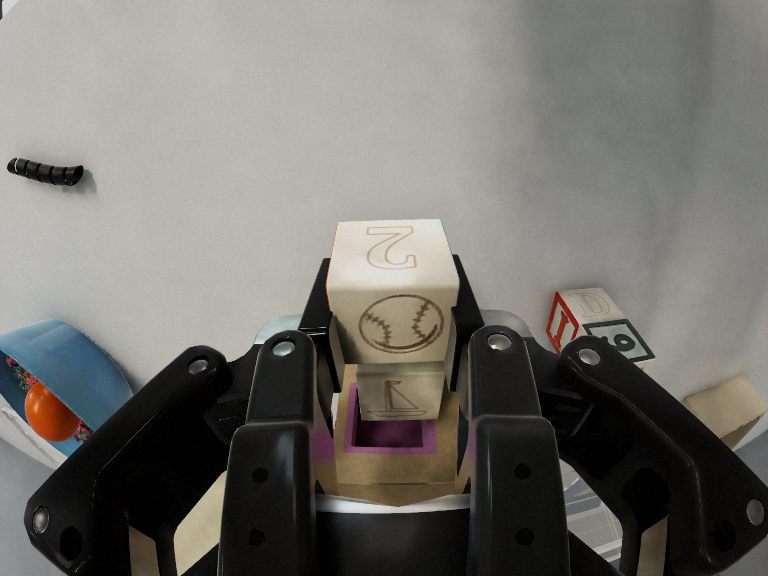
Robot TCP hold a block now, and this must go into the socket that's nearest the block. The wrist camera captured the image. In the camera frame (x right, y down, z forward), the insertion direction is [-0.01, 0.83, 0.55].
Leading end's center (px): (392, 326)
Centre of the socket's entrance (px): (390, 416)
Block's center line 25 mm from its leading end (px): (391, 261)
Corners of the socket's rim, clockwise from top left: (356, 388), (424, 388), (429, 447), (351, 446)
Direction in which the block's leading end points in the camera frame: [0.03, 0.76, 0.65]
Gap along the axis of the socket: 52.3 mm
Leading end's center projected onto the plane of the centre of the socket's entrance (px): (388, 421)
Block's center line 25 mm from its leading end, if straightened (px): (394, 255)
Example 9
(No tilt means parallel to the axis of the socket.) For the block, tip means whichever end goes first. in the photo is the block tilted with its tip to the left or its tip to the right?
right
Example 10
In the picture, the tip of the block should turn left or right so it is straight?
left
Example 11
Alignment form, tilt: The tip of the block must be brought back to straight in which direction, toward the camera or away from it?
The tip must be brought back 7° toward the camera.
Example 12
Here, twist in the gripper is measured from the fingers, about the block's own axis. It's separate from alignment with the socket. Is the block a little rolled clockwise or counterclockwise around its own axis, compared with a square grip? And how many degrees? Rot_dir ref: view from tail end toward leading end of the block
Counterclockwise, 1°
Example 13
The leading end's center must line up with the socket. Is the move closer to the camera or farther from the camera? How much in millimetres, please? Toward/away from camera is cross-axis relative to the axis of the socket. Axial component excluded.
Farther, 2.4 mm
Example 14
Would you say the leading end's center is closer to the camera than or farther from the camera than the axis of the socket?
Closer
